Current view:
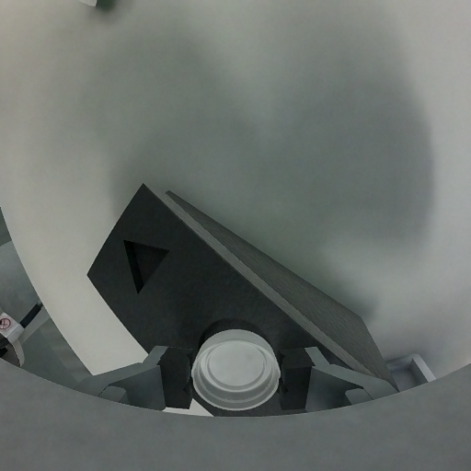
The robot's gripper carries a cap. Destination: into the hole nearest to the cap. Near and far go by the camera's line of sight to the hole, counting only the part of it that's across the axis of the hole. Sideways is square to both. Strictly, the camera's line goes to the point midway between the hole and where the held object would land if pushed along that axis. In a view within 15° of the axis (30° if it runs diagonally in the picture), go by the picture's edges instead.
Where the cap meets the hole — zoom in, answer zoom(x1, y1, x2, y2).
zoom(140, 280, 280, 420)
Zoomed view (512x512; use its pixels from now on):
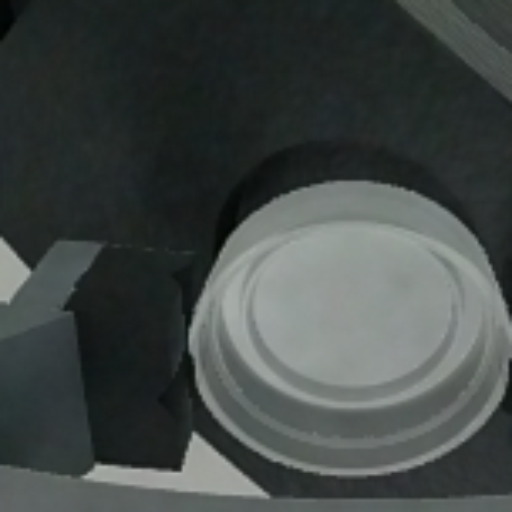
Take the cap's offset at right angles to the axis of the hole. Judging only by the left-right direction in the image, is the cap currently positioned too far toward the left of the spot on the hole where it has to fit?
No
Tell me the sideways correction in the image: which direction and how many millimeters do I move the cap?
Left, 2.8 mm
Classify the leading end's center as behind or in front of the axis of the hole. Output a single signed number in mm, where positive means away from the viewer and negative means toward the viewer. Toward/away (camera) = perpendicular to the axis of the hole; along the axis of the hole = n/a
0.7
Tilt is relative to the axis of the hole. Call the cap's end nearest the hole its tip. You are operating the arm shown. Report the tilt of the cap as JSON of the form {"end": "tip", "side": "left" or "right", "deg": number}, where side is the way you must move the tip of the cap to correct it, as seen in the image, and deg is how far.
{"end": "tip", "side": "right", "deg": 14.8}
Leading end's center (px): [352, 303]
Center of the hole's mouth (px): [345, 271]
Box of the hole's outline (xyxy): [214, 139, 487, 388]
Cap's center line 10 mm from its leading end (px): [351, 351]
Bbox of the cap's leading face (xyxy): [210, 178, 493, 411]
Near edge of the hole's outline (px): [416, 162]
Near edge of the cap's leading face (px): [424, 194]
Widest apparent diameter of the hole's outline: 280 px
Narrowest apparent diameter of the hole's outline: 241 px
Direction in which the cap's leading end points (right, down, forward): [0.01, 0.00, 1.00]
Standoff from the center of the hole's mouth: 4.3 mm
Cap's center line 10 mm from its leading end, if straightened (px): [326, 343]
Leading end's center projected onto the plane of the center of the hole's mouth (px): [362, 288]
